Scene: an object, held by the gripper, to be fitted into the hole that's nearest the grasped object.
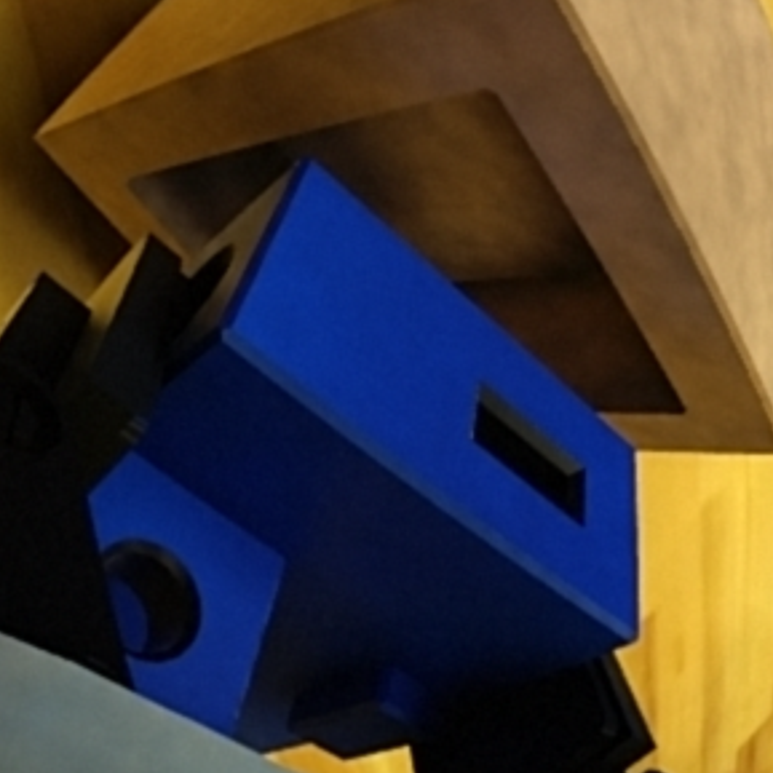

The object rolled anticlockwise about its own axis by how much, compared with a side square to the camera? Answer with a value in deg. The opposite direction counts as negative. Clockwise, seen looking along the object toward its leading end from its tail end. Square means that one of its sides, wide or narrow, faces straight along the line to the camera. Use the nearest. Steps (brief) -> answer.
Across its leading end, its midline runs from [132, 313] to [441, 547]
Square to the camera, that would run from [103, 373] to [492, 503]
So it's rolled about 28° clockwise
So: -28

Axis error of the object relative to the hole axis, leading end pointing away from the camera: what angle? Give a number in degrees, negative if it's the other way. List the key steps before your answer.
If it were straight, the object would be seen about 71° from end-on
It's seen about 50° from end-on
Its tail end leans 71 - 50 = 21° nearer to the camera, so its leading end points further from the camera
So: 21

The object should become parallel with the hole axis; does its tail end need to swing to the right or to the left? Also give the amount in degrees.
8 deg left

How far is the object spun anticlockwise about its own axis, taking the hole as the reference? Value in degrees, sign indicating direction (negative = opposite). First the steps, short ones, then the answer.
Across its leading end, its midline runs from [132, 313] to [441, 547]
Matched to the hole, that would run from [171, 289] to [399, 560]
So it's rolled about 16° anticlockwise
So: 16

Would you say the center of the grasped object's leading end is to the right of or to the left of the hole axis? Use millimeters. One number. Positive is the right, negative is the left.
-0.5
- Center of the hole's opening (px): [385, 292]
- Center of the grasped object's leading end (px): [296, 442]
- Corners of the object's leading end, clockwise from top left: [20, 422], [307, 149], [639, 447], [292, 612]
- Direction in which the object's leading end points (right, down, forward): [0.18, -0.54, 0.82]
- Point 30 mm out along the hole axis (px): [299, 444]
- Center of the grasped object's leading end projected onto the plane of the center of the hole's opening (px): [381, 292]
